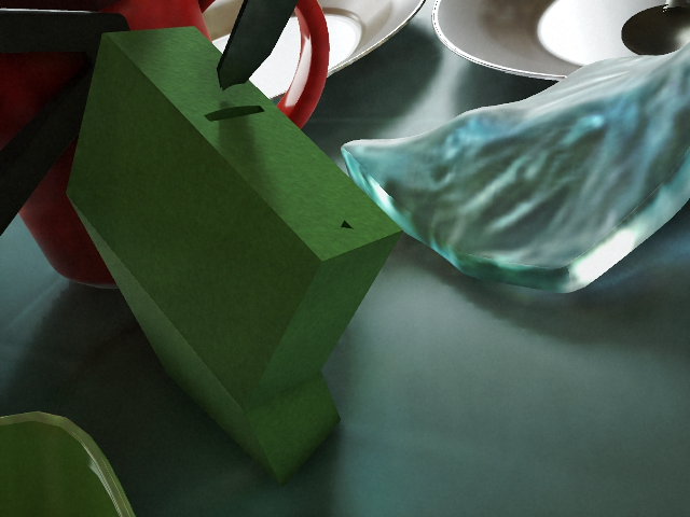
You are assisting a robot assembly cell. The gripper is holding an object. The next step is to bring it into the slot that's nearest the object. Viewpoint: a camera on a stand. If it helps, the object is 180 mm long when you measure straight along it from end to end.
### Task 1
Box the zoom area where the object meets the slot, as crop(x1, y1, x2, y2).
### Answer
crop(110, 0, 300, 190)
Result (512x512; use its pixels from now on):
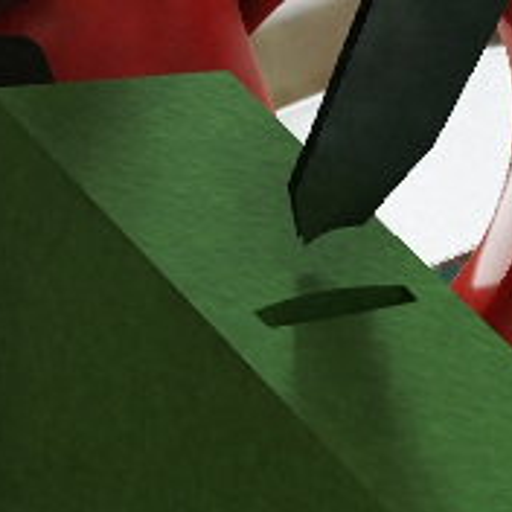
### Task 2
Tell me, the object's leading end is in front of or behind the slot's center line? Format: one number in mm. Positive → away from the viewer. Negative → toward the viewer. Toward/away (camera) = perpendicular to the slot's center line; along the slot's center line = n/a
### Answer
7
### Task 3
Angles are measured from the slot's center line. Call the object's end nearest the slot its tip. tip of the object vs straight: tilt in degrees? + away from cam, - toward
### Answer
+19°
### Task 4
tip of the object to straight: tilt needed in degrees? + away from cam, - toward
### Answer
-19°
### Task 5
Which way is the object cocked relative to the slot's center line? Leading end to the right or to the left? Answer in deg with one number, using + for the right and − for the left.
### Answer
-4
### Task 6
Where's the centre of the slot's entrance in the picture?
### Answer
(335, 302)
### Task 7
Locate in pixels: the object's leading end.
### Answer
(328, 229)
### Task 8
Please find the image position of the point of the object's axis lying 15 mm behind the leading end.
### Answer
(386, 111)
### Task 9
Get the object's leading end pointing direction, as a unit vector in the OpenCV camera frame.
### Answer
[-0.41, 0.43, 0.81]
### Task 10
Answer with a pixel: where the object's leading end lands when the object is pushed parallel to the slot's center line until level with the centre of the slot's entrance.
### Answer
(322, 246)
